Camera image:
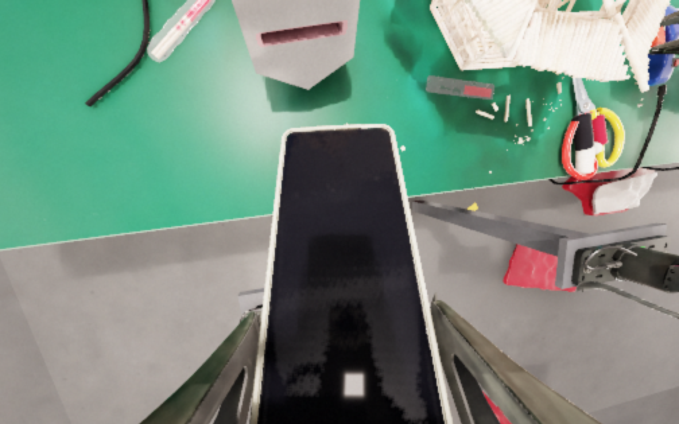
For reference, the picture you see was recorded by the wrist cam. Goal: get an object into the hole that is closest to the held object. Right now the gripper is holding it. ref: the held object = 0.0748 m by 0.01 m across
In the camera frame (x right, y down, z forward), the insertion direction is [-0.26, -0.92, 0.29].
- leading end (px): [337, 130]

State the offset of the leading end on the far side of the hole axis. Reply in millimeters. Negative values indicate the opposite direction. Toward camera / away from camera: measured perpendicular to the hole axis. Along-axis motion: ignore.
-13
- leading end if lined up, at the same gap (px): [337, 142]
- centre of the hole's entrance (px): [303, 33]
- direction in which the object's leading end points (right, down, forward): [-0.02, -0.90, 0.44]

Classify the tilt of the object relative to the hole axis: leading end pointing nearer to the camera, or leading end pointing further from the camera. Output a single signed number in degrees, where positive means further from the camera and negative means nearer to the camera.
11
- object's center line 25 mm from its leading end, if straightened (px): [347, 160]
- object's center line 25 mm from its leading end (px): [338, 158]
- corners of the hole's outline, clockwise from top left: [259, 33], [343, 21], [342, 34], [263, 46]

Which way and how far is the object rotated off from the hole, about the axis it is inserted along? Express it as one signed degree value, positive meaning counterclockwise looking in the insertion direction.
+3°
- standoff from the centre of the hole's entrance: 121 mm
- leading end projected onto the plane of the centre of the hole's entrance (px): [300, 16]

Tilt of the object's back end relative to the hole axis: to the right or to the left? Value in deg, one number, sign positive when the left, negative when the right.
11
